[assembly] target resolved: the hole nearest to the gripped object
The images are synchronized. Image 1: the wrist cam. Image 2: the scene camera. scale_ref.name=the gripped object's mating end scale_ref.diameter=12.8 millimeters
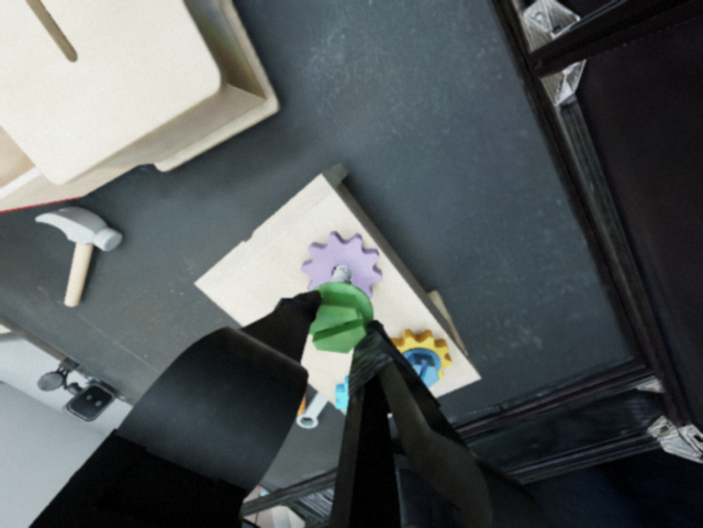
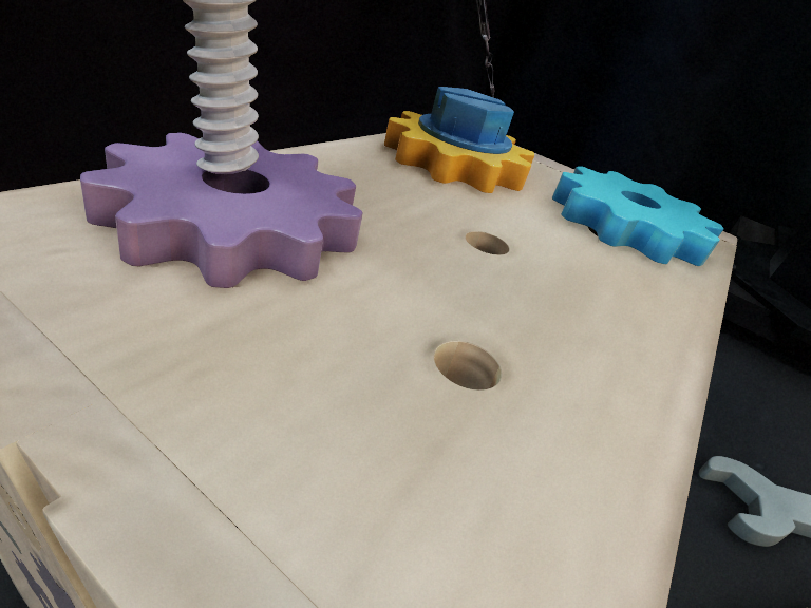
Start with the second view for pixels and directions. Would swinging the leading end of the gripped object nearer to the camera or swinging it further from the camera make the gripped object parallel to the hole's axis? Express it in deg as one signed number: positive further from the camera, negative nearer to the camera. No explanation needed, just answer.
1
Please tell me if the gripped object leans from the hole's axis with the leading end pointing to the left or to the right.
Right
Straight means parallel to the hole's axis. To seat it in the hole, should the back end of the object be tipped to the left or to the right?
right
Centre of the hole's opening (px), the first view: x=341, y=273
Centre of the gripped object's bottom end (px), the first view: x=342, y=272
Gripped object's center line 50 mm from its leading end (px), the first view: x=335, y=316
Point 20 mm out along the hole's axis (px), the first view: x=338, y=290
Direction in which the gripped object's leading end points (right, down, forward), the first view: [0.03, -0.38, 0.93]
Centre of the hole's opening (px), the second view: x=236, y=179
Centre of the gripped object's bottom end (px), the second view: x=225, y=167
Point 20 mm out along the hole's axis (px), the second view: x=240, y=76
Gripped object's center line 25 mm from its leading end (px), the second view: x=218, y=28
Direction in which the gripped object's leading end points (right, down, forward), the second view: [-0.16, 0.81, 0.56]
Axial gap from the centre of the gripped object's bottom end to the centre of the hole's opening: 2.0 mm
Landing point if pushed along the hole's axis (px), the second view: x=225, y=176
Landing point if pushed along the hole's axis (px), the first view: x=343, y=271
